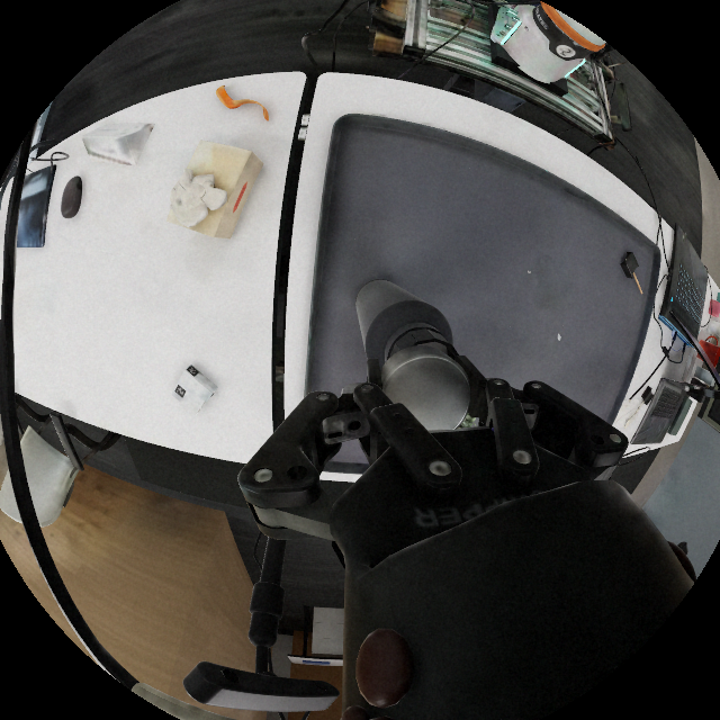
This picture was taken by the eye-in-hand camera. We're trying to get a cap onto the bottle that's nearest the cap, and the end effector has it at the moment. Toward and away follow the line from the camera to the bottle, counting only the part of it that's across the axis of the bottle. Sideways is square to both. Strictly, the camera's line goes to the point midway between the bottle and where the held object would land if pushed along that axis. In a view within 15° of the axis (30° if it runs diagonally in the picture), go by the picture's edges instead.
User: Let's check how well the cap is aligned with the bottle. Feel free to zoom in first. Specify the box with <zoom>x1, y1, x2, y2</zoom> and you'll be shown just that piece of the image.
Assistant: <zoom>300, 270, 460, 430</zoom>
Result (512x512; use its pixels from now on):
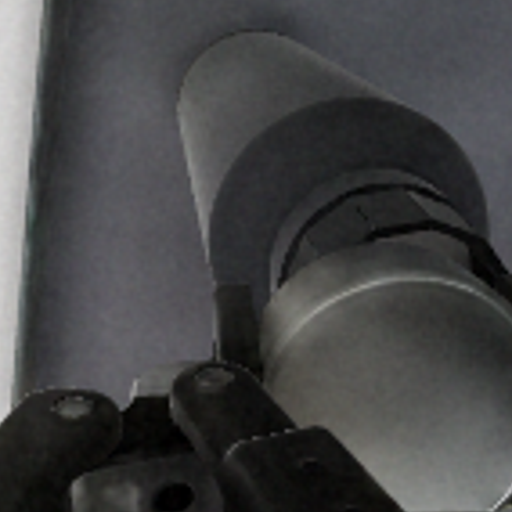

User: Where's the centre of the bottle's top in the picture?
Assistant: [414, 329]

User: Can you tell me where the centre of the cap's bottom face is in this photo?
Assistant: [379, 376]

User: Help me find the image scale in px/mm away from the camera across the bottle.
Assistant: 4.6

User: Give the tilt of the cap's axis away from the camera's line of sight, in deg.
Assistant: 21°

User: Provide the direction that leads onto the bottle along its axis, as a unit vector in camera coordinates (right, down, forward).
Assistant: [-0.04, -0.36, 0.93]

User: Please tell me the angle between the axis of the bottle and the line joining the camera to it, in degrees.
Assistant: 29°

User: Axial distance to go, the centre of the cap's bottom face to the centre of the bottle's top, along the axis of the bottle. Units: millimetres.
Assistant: 9 mm

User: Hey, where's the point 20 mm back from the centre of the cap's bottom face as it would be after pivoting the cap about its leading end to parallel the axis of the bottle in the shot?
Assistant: [407, 431]

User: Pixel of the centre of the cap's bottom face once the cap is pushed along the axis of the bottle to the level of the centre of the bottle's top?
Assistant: [368, 355]

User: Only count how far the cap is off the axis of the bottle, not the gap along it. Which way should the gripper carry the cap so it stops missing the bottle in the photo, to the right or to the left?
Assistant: It should carry it to the right.

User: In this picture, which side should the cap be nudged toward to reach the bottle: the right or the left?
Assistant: It should be nudged toward the right.

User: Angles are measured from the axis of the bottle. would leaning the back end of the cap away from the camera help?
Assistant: yes

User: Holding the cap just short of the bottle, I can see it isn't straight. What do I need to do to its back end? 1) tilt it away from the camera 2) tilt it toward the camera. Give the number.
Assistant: 1
